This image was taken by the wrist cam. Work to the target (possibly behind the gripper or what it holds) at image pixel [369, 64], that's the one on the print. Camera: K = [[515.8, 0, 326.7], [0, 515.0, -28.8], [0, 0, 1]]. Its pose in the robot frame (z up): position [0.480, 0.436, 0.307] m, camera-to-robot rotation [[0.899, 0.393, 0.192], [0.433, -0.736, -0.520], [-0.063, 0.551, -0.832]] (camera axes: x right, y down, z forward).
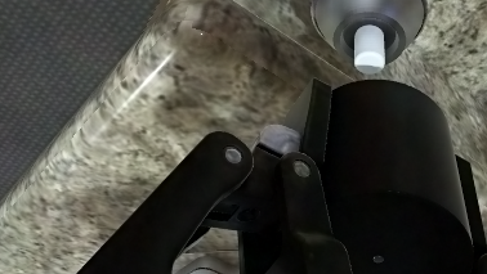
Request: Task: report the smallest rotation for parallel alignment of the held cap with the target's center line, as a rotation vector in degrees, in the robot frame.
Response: [8, 4, 0]
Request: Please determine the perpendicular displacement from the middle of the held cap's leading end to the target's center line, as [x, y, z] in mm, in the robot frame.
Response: [-6.6, 7.4, 0.0]
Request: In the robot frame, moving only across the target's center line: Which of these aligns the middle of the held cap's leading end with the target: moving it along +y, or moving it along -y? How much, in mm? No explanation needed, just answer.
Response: +y, 7 mm
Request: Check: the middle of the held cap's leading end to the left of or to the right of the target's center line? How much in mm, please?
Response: right, 2 mm
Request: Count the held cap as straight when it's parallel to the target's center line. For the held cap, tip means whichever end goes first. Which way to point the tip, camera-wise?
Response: Toward the camera.
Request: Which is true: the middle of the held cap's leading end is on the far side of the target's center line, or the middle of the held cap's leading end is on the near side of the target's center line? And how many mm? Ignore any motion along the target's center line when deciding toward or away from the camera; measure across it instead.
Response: far side, 10 mm
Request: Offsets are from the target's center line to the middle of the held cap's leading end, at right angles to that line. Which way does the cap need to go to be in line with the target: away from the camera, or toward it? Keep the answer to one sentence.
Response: It needs to go toward the camera.
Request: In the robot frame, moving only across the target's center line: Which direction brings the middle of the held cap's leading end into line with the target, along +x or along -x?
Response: -x
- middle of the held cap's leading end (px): [376, 138]
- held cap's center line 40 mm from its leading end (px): [378, 238]
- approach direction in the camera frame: [0.06, -0.55, 0.83]
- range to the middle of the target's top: 20.4 cm
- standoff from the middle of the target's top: 27 mm
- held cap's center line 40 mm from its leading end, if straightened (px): [378, 251]
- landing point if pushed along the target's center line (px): [375, 82]
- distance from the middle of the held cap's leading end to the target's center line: 10 mm
